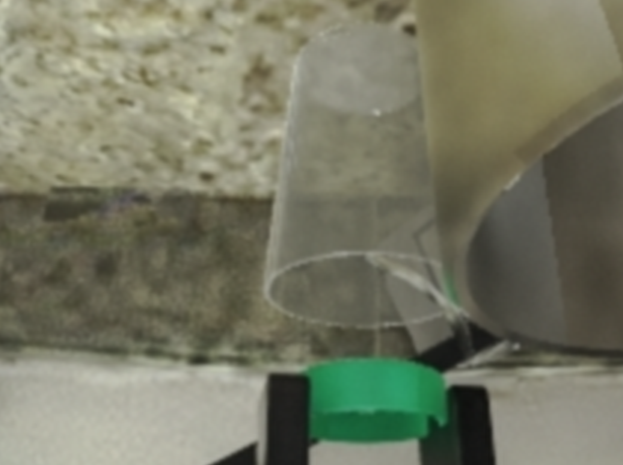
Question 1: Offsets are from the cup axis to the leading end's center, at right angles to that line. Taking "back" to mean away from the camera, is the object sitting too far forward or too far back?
too far forward
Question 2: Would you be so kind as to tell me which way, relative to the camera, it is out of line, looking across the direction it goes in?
Toward the camera
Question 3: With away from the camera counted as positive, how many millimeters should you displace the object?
31.0 mm
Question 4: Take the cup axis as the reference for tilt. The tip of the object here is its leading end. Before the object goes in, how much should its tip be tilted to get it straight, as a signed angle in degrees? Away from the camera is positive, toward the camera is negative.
-4°
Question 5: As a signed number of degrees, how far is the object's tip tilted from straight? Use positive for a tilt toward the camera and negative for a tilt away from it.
-4°
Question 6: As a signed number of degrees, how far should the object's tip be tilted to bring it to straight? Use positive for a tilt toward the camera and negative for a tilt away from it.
+4°
